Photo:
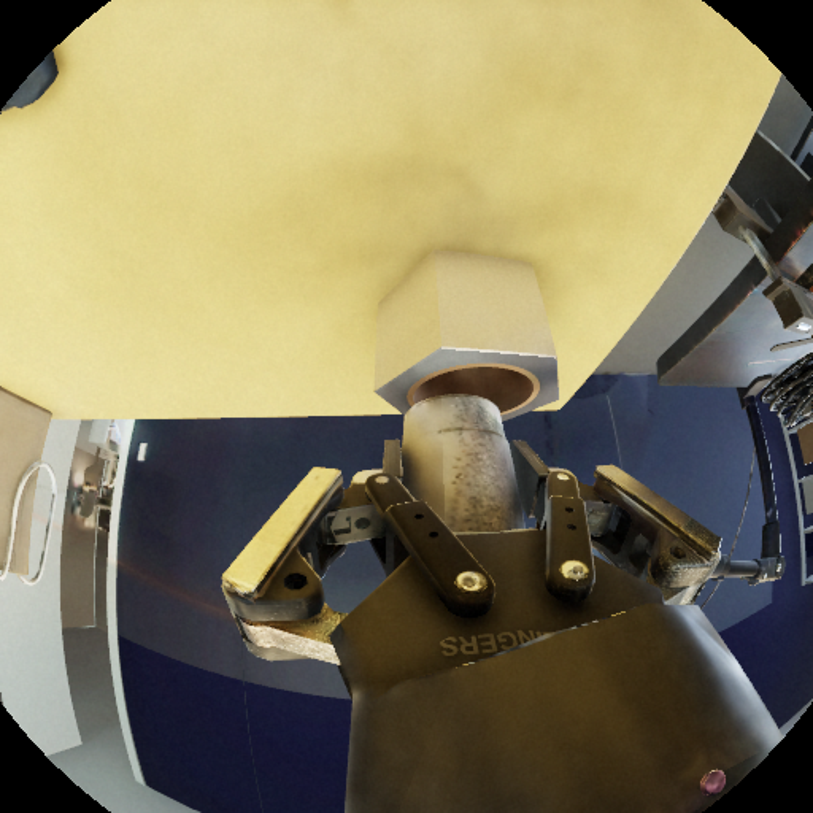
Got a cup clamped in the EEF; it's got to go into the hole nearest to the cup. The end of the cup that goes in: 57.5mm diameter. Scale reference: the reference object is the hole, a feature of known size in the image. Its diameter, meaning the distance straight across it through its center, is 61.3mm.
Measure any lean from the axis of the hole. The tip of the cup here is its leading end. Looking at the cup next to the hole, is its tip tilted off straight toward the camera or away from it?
Its tip is tilted off away from the camera.
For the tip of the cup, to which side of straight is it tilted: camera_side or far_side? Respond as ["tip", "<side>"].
["tip", "far_side"]
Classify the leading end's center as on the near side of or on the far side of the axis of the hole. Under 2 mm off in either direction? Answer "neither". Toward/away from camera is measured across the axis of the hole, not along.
Far side
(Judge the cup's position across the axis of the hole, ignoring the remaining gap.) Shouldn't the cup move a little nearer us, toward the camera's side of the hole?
Yes
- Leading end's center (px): (451, 414)
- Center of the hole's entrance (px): (473, 396)
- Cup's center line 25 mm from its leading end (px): (454, 462)
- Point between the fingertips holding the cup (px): (454, 454)
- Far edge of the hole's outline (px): (473, 417)
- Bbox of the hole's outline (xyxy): [413, 367, 533, 418]
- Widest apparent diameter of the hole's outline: 121 px
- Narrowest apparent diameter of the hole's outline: 50 px
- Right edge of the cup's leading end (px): (498, 410)
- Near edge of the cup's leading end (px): (448, 393)
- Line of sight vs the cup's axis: 67 degrees
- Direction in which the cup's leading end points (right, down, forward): [-0.01, -0.91, 0.42]
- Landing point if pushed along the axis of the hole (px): (451, 403)
